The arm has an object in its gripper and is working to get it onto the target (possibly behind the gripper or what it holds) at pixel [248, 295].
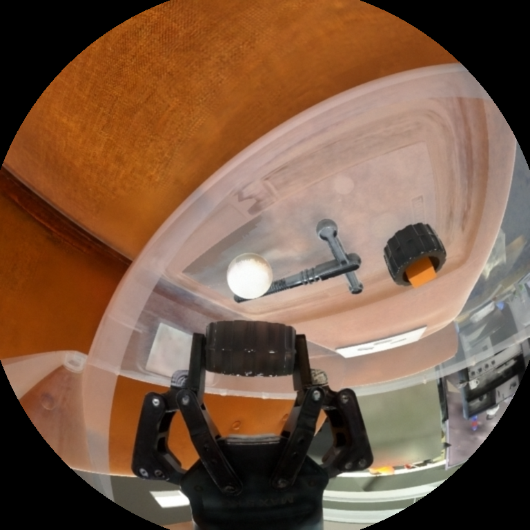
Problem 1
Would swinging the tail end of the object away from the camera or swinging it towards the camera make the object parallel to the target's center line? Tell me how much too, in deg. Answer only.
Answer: 8.6° towards
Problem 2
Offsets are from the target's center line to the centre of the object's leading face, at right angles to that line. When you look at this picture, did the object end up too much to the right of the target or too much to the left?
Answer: right
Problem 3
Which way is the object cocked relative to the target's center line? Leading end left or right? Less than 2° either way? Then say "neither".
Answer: neither
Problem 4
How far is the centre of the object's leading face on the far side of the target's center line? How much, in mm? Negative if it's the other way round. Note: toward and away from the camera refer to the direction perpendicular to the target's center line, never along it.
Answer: 0.6
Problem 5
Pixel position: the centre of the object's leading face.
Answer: [251, 329]
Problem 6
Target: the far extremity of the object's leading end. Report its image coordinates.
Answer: [250, 335]
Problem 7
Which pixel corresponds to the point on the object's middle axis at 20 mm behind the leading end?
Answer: [250, 357]
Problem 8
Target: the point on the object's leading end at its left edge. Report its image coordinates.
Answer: [207, 325]
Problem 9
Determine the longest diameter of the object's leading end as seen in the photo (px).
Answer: 89
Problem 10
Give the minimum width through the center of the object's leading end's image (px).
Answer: 16
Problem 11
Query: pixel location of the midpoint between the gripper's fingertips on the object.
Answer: [249, 334]
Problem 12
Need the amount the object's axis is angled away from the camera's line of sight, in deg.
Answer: 80.0
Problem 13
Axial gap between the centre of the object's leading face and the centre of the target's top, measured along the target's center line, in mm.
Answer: 26.1 mm
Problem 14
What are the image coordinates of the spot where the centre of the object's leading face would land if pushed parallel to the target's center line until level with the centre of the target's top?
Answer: [252, 296]
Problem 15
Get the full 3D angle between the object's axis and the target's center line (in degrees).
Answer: 8.6
